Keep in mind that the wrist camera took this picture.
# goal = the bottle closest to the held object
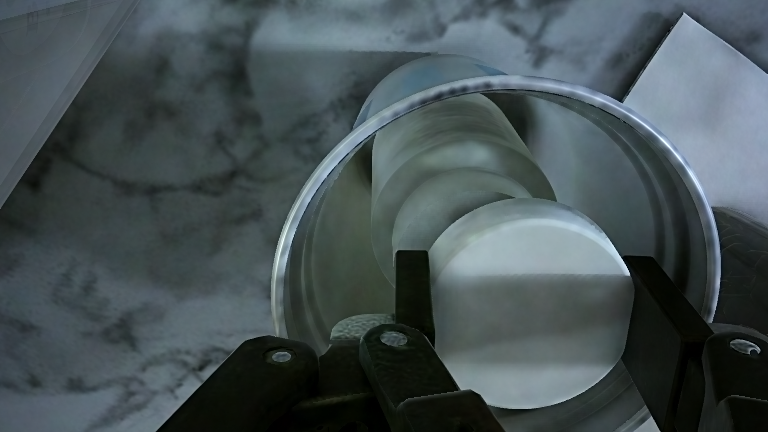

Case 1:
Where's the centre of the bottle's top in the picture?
(475, 267)

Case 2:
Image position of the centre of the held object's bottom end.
(518, 292)

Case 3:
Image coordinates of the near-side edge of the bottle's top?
(450, 194)

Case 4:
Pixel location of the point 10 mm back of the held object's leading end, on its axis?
(526, 313)

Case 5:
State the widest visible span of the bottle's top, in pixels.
166 px

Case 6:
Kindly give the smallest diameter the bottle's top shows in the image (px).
147 px

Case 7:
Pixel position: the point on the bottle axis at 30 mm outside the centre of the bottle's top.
(493, 330)

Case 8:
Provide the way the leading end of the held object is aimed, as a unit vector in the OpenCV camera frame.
[0.00, -0.37, 0.93]

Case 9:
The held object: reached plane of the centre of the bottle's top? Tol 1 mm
no

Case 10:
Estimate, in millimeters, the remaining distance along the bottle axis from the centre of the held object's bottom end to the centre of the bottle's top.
13.1 mm

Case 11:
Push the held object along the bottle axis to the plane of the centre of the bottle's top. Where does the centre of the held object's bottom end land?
(508, 267)

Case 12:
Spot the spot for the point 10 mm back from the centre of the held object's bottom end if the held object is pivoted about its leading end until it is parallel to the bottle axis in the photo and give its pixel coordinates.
(526, 314)

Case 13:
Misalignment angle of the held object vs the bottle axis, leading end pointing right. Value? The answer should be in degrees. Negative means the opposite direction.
0

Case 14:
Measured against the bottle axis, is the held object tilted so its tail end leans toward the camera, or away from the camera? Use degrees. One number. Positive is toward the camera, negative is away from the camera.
0
